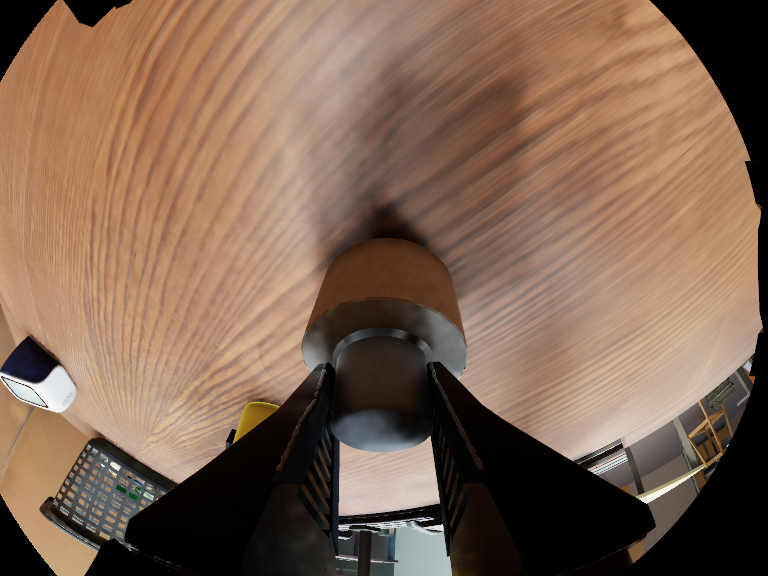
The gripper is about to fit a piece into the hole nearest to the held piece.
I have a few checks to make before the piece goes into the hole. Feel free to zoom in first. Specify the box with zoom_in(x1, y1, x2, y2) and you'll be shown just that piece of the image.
zoom_in(260, 290, 450, 480)
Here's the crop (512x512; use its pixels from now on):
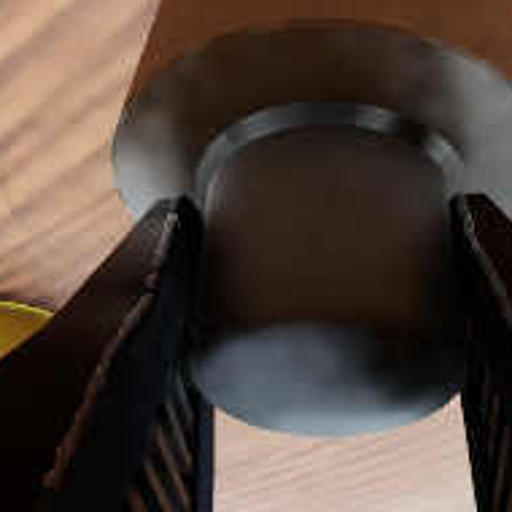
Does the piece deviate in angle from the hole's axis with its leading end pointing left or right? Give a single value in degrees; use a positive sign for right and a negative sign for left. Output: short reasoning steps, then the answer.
Leading end at (329, 210)
20 mm back along its center line: (329, 341)
If it were straight, that would be at (319, 341)
The difference has a component of 9.8 px right
At about 8.71 px/mm, that's 9.8 / 8.71 = 1.1 mm
Its rear end leans asin(1.1 / 20) = 3° that way, so its leading end points left
So: -3
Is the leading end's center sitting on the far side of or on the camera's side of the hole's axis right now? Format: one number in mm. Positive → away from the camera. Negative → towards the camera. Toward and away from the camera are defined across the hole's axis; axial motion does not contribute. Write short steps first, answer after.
Leading end at (329, 210), hole at (333, 200)
Gap along the axis ≈ 1.9 mm
Pushed straight in, it lands at (330, 199)
Its miss has a component of 1.2 px towards the camera
Scale that way ≈ 4.74 px/mm
Offset = 1.2 / 4.74 = 0.3 mm
So: -0.3
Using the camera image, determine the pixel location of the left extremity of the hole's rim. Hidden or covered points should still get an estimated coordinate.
(196, 189)
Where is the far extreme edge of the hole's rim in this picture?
(327, 276)
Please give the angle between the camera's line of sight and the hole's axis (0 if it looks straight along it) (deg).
51
